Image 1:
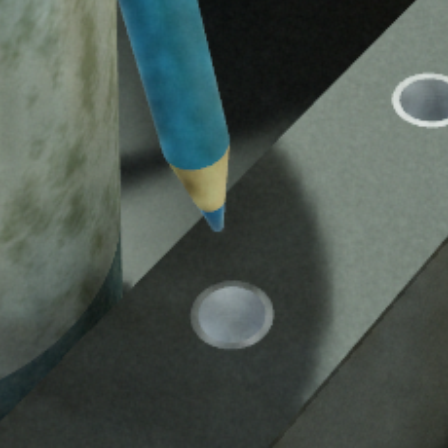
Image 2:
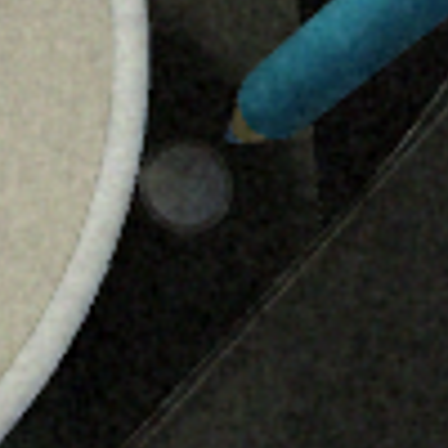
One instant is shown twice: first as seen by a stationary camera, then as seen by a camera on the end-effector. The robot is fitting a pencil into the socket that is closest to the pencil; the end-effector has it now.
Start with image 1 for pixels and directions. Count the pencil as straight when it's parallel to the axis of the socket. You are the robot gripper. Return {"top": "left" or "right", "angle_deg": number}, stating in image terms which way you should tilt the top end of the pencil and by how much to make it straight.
{"top": "right", "angle_deg": 5.2}
